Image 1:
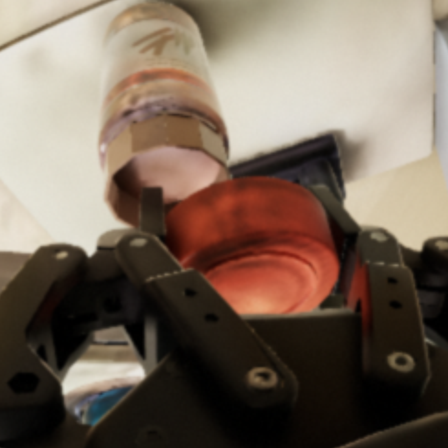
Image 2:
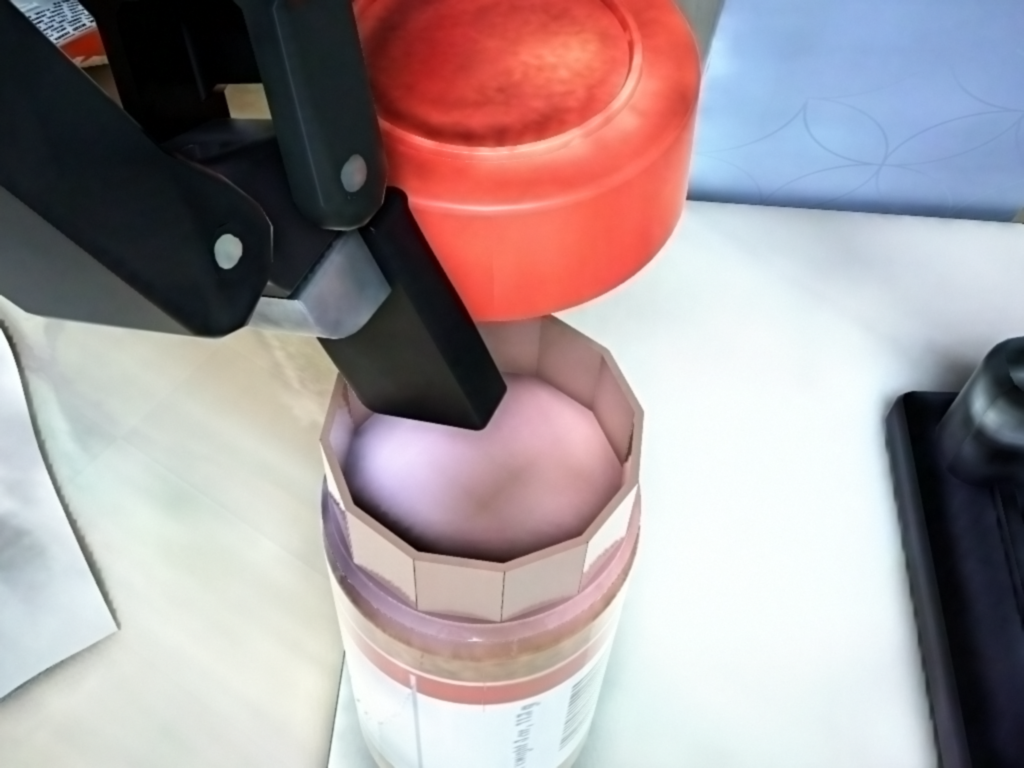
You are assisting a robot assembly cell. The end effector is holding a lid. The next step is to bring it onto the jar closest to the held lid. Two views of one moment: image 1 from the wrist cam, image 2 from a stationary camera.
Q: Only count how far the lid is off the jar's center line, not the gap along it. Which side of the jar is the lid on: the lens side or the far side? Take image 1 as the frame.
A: the lens side
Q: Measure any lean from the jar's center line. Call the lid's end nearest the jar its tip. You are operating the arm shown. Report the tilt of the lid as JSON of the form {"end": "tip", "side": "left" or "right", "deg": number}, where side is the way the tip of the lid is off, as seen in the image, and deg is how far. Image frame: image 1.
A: {"end": "tip", "side": "right", "deg": 1.6}
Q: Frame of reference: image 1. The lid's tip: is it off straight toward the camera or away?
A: Away, by 1.6°.
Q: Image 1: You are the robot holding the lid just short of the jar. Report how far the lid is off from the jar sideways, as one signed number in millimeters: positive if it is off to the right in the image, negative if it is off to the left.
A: +22.2 mm
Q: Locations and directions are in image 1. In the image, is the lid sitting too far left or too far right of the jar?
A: Right
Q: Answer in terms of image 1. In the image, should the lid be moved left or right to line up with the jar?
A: Left
